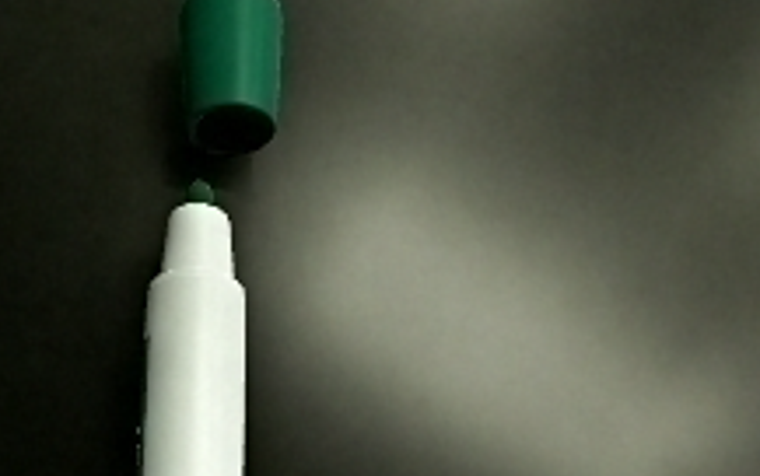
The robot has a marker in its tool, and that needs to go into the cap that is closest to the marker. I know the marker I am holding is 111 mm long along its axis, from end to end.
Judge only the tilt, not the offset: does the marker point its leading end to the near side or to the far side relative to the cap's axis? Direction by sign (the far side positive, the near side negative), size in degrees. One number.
+6
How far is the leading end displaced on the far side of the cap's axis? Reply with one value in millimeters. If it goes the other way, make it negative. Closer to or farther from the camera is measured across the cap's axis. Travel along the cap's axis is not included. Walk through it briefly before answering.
Leading end at x=200, y=185, cap at x=230, y=132
Gap along the axis ≈ 10.3 mm
Pushed straight in, it lands at x=201, y=131
Its miss has a component of 1.0 px to the far side
Scale that way ≈ 3.29 px/mm
Offset = 1.0 / 3.29 = 0.3 mm
Answer: +0.3
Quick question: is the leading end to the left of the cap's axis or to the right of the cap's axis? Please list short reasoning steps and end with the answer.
Leading end at x=200, y=185, cap at x=230, y=132
Gap along the axis ≈ 10.3 mm
Pushed straight in, it lands at x=201, y=131
Its miss has a component of 29.2 px left
Scale that way ≈ 5.4 px/mm
Offset = 29.2 / 5.4 = 5.4 mm
Answer: left
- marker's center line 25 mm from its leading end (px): x=196, y=313
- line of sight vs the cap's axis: 58°
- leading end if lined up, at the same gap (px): x=229, y=186
